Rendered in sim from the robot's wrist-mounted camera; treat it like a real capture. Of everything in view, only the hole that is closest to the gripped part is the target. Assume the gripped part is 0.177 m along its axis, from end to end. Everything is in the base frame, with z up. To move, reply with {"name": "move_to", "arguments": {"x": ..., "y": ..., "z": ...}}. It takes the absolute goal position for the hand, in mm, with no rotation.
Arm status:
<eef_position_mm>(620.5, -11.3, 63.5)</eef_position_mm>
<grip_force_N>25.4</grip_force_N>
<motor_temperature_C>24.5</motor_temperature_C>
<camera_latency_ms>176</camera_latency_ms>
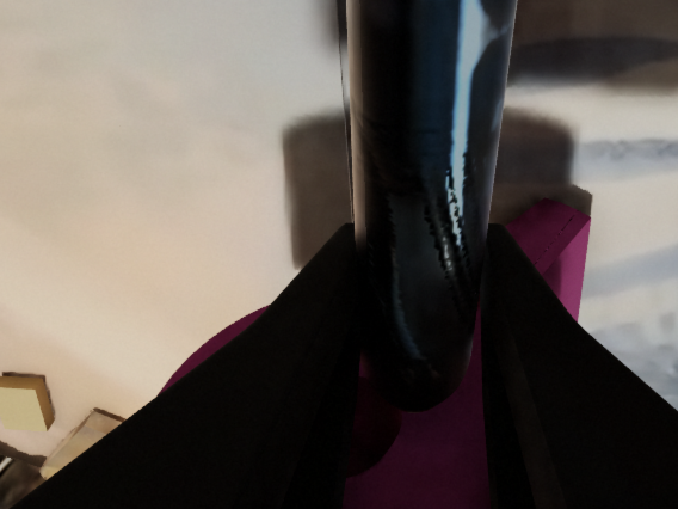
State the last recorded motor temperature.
24.5 C
